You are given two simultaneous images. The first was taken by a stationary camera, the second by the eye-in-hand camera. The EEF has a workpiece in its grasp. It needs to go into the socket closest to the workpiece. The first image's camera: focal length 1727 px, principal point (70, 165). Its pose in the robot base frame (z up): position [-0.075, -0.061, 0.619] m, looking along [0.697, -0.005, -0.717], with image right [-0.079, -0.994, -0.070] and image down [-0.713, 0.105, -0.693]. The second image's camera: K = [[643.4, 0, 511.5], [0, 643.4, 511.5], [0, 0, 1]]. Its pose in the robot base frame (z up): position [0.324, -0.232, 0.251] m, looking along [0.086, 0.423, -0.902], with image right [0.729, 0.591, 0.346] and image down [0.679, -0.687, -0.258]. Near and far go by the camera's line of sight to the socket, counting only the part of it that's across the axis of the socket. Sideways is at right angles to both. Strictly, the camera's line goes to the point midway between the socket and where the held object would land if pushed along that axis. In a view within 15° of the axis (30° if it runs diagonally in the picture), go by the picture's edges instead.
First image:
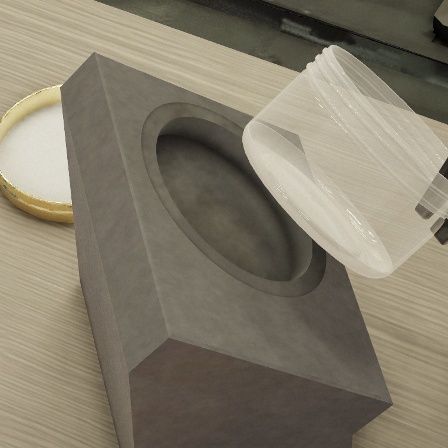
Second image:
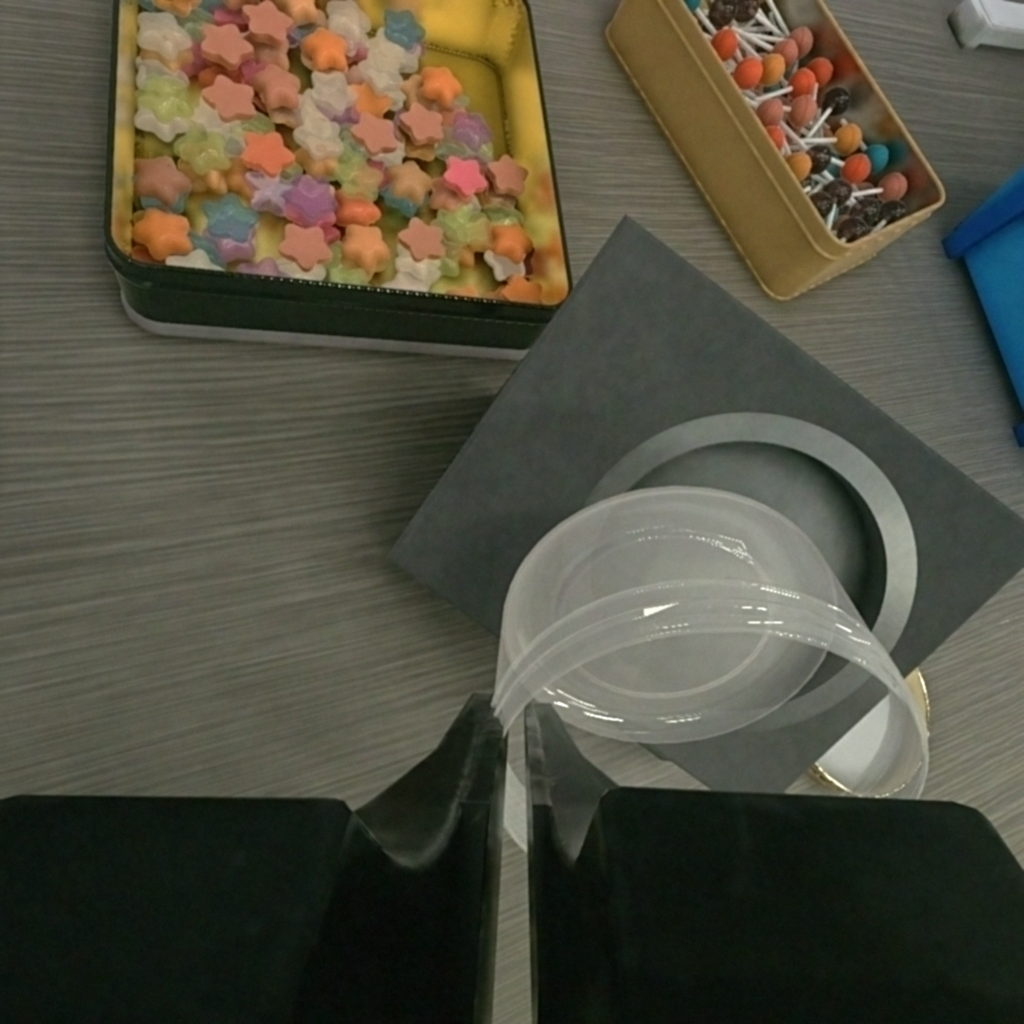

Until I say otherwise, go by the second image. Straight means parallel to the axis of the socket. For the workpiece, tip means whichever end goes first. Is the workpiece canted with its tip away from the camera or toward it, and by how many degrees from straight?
Tip toward the camera, 16°
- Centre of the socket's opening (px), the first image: (235, 197)
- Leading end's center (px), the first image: (307, 208)
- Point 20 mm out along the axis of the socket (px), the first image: (267, 167)
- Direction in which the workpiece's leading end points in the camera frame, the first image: [-0.68, 0.67, 0.28]
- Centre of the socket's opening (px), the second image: (733, 583)
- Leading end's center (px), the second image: (661, 614)
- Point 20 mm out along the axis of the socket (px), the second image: (750, 611)
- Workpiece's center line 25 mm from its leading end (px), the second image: (676, 685)
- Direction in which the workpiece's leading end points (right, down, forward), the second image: [0.06, -0.51, 0.86]
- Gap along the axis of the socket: 21.9 mm
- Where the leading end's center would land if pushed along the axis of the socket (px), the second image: (653, 583)
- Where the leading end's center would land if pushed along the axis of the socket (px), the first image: (271, 239)
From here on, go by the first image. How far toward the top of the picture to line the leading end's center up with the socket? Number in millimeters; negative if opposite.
22.6
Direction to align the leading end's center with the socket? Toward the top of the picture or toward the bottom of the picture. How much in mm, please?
22.6 mm up
